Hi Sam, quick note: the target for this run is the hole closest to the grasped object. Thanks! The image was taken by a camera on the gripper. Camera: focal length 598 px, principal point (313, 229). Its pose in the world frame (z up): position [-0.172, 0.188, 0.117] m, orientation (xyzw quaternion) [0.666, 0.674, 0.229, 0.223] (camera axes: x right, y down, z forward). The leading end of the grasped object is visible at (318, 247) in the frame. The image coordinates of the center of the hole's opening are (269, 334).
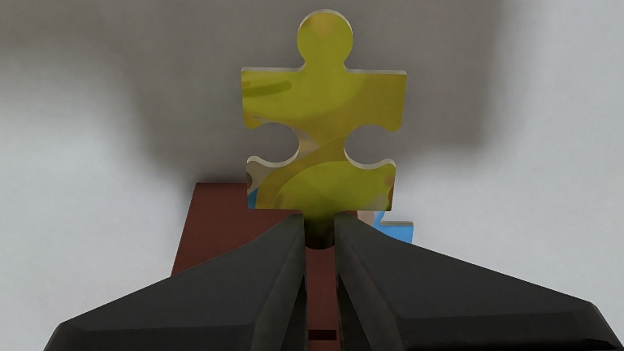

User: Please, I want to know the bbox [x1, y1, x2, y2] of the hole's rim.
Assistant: [200, 328, 337, 340]
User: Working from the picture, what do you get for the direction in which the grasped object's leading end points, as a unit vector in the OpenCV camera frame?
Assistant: [-0.02, 0.81, 0.59]
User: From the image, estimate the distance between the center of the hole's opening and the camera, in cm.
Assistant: 13.8 cm
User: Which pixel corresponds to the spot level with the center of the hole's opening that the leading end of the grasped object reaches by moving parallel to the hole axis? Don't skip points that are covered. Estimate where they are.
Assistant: (316, 312)
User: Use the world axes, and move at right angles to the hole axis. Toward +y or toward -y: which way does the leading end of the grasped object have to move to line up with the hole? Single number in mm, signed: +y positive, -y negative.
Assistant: -10.8
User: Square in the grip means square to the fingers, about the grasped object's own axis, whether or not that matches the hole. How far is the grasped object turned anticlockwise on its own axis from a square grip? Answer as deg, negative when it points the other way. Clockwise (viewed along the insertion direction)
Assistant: -1
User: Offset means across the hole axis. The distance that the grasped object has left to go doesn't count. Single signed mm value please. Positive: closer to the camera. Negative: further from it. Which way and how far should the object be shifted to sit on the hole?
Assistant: 6.9
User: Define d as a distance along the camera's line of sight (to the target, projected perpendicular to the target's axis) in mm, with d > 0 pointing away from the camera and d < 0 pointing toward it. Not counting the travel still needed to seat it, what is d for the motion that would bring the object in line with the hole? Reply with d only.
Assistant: -6.9
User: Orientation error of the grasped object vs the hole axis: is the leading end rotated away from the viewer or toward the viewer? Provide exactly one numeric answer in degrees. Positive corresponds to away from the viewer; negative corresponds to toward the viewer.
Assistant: -1
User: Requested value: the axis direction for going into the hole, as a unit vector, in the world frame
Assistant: [1.00, 0.00, 0.00]
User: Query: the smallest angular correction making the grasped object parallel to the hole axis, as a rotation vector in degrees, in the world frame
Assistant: [0, 1, 0]
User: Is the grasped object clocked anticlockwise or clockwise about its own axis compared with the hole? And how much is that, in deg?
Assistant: 1 degree clockwise
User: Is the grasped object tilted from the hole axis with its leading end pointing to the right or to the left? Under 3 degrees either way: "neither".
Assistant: neither
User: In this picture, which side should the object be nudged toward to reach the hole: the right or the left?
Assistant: It should be nudged toward the left.
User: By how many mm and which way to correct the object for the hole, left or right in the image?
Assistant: 11.0 mm left
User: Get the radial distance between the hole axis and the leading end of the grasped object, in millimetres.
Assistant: 13.0
